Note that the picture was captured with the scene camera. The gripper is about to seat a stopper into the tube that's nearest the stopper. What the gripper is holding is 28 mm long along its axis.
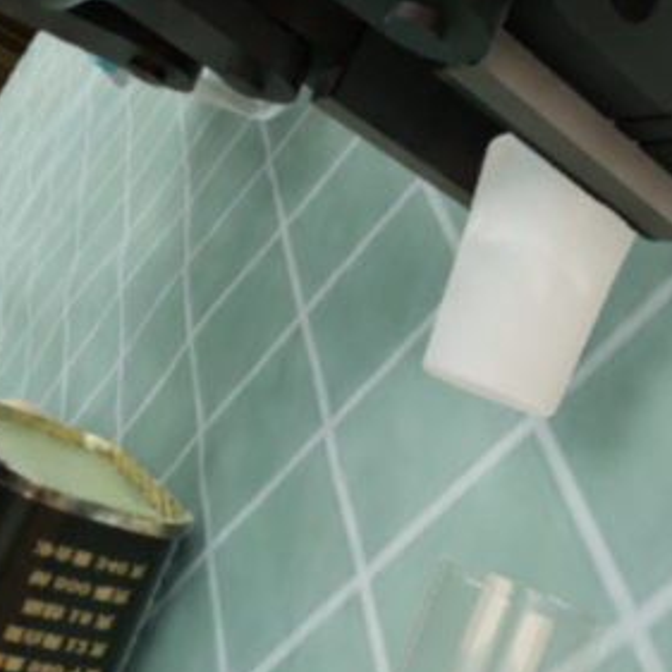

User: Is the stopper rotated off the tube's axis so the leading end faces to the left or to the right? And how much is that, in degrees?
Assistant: 1° right
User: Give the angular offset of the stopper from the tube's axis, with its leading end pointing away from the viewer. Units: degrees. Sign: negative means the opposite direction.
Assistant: 0
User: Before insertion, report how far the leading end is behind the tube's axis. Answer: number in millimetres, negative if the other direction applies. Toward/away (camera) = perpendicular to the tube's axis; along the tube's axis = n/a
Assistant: -2.4
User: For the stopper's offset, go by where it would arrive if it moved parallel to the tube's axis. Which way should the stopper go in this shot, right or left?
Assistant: It should go right.
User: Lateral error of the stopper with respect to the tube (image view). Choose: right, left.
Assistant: Left
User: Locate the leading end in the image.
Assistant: [485, 393]
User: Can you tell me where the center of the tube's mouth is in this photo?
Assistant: [522, 590]
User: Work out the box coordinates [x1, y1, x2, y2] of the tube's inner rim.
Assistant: [448, 555, 599, 626]
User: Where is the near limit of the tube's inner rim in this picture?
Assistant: [523, 601]
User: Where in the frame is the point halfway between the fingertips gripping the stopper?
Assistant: [603, 142]
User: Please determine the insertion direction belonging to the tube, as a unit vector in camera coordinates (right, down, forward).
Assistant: [-0.38, 0.92, -0.10]
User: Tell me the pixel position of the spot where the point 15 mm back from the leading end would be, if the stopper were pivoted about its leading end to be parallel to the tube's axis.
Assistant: [533, 273]
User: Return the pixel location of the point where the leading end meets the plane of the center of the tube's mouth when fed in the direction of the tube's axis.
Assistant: [423, 548]
